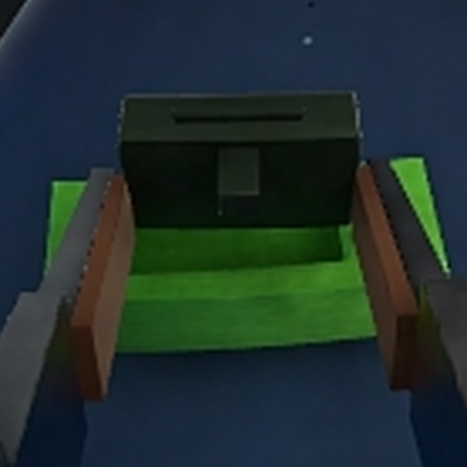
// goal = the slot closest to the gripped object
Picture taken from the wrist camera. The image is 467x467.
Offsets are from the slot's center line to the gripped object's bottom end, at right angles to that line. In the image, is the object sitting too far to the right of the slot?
Yes
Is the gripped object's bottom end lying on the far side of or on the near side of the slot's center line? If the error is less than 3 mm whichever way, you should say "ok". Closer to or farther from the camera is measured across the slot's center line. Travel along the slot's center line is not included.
ok
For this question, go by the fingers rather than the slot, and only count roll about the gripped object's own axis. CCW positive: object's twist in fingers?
-1.7°
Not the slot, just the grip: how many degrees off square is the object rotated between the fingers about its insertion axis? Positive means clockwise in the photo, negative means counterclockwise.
1.7°
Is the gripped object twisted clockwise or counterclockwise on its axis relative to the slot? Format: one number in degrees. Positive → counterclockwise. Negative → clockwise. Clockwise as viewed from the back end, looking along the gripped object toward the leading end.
-3.5
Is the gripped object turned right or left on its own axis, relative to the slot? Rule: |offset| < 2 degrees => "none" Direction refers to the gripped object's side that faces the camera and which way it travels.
left
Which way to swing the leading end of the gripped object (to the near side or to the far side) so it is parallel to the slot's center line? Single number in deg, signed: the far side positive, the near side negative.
0.1
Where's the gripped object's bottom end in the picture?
[242, 201]
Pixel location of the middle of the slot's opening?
[233, 232]
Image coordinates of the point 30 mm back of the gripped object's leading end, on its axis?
[238, 112]
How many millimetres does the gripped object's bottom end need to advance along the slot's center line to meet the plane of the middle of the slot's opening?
8.8 mm
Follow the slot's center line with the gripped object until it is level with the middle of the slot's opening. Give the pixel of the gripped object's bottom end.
[243, 223]
